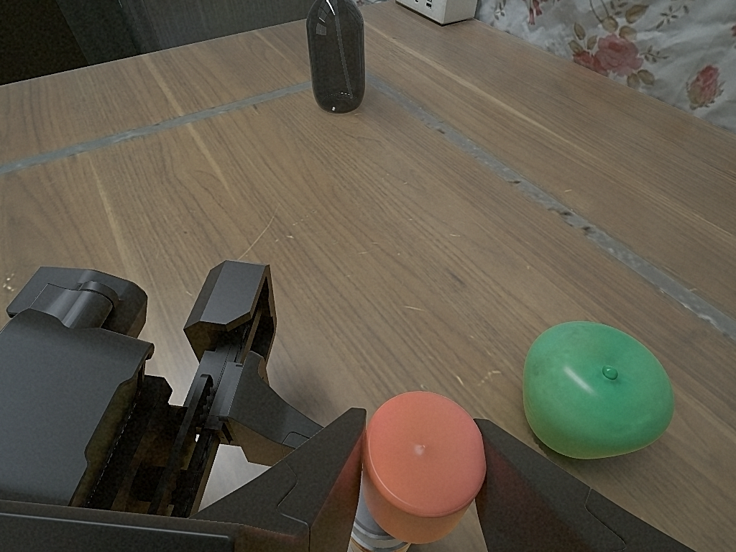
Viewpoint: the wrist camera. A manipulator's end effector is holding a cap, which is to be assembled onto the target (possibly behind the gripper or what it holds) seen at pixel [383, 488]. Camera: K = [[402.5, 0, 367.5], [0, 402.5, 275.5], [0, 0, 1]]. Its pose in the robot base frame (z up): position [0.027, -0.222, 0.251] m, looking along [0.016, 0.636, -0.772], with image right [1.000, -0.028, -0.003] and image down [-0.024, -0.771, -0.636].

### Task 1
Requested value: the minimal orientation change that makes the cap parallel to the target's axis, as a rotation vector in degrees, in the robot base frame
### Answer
[4, -1, 0]

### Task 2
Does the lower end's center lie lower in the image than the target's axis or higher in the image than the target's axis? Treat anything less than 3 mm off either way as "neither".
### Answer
neither

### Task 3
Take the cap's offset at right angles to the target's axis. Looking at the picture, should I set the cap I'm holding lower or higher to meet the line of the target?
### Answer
higher

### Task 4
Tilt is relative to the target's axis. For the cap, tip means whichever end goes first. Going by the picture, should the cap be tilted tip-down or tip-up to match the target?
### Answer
tip-up

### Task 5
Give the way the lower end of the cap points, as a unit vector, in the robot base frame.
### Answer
[-0.02, -0.07, -1.00]

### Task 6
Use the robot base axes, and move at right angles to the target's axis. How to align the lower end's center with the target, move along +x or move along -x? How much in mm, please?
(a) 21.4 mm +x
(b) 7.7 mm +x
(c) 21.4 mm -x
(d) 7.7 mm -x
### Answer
d

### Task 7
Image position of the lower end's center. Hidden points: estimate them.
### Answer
(414, 482)

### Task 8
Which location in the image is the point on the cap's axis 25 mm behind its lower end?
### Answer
(425, 445)

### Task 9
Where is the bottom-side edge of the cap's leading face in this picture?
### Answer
(419, 544)

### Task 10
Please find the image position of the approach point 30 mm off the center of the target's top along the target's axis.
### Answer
(387, 458)

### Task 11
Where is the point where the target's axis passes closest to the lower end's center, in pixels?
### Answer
(384, 479)

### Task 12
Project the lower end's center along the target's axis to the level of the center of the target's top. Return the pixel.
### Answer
(411, 491)
